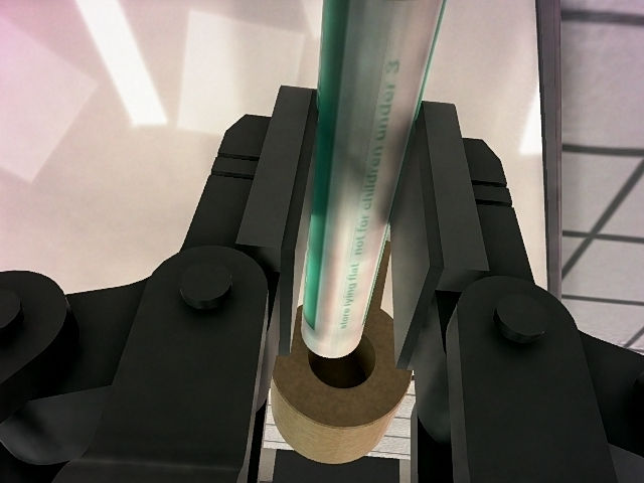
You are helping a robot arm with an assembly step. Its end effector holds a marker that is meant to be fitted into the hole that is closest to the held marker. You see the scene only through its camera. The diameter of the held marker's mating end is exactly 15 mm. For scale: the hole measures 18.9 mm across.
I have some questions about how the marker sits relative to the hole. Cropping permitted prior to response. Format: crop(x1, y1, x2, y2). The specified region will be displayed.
crop(210, 140, 520, 450)
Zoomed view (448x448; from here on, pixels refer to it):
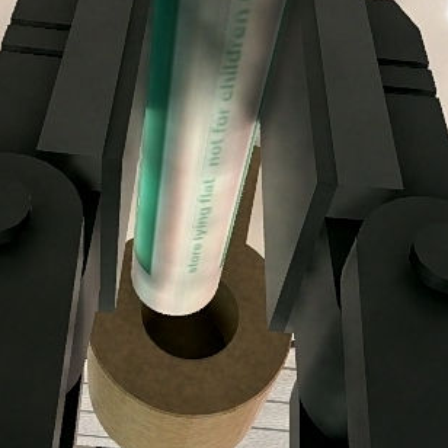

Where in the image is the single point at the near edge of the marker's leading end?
[166, 317]

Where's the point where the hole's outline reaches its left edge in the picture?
[142, 302]

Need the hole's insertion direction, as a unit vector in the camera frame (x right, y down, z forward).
[-0.07, 0.60, 0.80]

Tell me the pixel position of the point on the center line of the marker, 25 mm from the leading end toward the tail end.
[187, 194]

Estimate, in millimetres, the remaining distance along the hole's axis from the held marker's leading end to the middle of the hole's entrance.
17.3 mm

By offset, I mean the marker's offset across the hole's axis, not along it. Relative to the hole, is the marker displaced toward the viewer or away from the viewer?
Toward the viewer

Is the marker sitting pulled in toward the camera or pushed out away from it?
Pulled in toward the camera, 2.7 mm.

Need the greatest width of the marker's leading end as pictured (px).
87 px

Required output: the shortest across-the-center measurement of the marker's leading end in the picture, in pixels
76 px

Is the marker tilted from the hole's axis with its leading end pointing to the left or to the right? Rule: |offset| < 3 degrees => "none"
none

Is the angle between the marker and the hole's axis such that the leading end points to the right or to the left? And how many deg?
Right, 0.5 degrees

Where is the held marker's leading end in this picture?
[174, 278]

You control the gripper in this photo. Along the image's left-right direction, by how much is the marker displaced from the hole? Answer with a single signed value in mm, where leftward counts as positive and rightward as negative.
+4.0 mm

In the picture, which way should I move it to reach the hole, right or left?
right

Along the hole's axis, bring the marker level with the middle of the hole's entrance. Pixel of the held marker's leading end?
[167, 320]

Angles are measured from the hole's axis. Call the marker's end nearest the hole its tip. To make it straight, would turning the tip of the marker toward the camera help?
No

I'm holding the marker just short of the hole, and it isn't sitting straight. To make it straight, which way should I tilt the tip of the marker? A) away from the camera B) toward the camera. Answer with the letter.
A

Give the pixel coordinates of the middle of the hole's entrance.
[190, 312]

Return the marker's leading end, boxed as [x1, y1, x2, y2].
[131, 241, 217, 318]
